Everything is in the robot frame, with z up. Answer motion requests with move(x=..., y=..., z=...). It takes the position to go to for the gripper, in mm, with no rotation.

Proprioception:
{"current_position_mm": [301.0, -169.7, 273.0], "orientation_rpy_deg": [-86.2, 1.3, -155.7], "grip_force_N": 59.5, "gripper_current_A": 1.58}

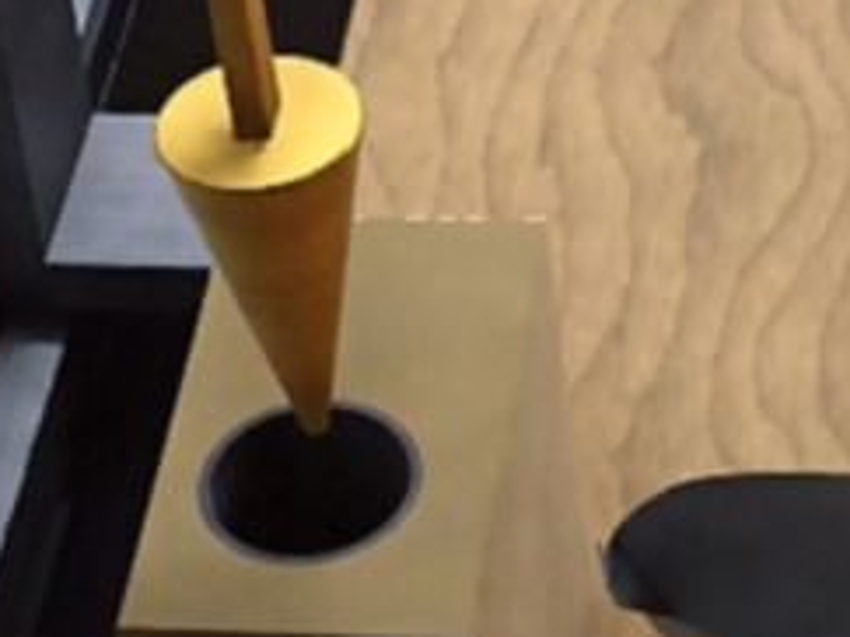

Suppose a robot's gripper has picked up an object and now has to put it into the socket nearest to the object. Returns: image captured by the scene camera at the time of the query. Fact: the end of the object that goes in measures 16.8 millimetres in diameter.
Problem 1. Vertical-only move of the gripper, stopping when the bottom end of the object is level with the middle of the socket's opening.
move(x=301.0, y=-169.7, z=265.3)
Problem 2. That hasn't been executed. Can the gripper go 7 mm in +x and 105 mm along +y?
move(x=308.0, y=-64.7, z=273.0)
